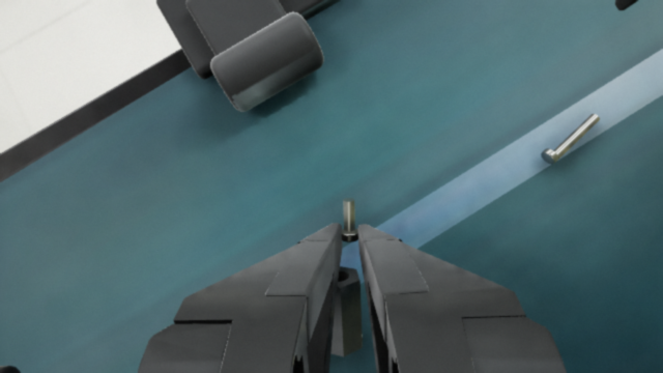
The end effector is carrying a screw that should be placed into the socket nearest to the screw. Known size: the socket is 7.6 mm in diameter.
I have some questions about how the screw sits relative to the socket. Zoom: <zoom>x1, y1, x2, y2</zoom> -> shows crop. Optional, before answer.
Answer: <zoom>290, 210, 410, 330</zoom>
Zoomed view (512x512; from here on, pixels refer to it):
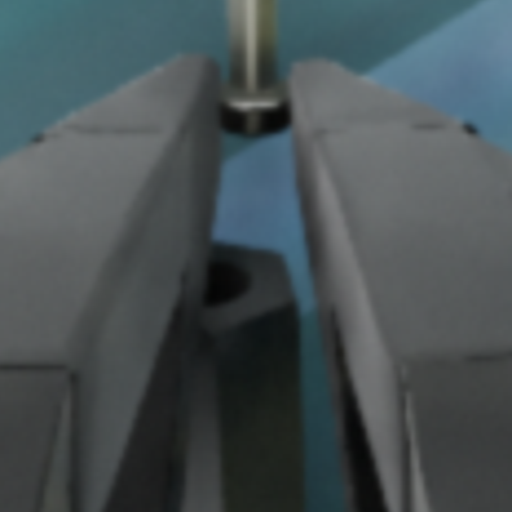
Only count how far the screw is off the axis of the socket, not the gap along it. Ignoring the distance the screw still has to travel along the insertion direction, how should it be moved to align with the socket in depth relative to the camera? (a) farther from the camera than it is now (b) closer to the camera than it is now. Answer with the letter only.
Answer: b
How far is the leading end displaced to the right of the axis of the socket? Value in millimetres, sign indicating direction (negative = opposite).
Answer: 4.8
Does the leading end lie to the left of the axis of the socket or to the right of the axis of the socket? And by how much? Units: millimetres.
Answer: 4.8 mm right
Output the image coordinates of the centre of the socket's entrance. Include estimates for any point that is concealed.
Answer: [204, 283]
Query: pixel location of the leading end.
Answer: [256, 122]
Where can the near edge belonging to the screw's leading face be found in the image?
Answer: [257, 139]
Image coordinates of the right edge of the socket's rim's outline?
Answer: [251, 281]
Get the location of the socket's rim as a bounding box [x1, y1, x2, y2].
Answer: [157, 260, 251, 306]
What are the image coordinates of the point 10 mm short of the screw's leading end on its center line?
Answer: [253, 8]
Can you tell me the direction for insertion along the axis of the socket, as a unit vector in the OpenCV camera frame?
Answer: [0.05, 0.95, 0.30]
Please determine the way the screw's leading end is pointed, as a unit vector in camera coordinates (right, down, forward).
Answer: [0.04, 0.95, 0.30]
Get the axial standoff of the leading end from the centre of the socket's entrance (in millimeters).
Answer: 10.3
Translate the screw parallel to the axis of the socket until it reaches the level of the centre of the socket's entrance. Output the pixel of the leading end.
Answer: [260, 234]
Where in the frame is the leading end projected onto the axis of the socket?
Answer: [198, 166]
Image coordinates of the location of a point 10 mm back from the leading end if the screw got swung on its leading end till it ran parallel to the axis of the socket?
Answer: [251, 8]
